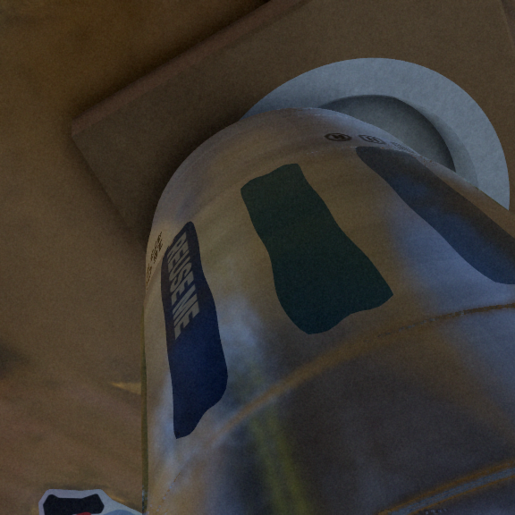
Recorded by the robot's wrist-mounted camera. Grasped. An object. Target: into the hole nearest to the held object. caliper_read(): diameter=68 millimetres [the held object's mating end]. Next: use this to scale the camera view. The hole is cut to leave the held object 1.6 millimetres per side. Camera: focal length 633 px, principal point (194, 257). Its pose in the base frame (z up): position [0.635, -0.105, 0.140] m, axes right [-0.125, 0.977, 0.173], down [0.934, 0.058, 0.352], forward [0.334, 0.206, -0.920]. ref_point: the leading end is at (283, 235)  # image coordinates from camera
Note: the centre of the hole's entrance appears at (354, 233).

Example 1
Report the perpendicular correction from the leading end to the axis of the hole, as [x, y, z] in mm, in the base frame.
[0.4, 22.3, 0.0]
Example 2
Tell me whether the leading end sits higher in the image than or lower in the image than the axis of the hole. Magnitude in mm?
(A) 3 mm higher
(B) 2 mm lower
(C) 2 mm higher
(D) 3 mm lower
A
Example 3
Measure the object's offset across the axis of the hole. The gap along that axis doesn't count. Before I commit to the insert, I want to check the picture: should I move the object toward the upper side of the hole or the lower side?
Move it toward the lower side in the picture.
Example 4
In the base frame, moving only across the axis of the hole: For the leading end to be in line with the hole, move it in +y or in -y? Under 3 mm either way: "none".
+y
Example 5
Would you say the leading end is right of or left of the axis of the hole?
Left
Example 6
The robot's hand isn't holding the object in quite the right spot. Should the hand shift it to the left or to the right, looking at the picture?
It should shift it to the right.
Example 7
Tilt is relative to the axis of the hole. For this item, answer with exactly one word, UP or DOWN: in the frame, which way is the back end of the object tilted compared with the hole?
DOWN
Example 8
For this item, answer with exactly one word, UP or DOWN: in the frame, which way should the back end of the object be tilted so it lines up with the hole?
UP
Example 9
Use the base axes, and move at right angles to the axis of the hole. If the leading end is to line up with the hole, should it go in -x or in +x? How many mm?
0 mm
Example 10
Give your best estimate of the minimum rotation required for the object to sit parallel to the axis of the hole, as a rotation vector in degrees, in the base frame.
[-1, -11, 0]
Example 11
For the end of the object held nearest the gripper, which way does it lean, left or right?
left
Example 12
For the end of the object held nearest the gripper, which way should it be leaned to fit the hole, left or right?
right
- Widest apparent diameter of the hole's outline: 276 px
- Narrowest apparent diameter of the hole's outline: 237 px
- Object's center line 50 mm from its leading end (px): (351, 373)
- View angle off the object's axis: 33.6°
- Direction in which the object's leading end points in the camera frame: [-0.13, -0.53, 0.84]
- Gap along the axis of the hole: 7 mm
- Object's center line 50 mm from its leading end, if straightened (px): (370, 327)
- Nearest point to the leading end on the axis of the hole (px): (366, 242)
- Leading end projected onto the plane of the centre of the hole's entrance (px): (274, 226)
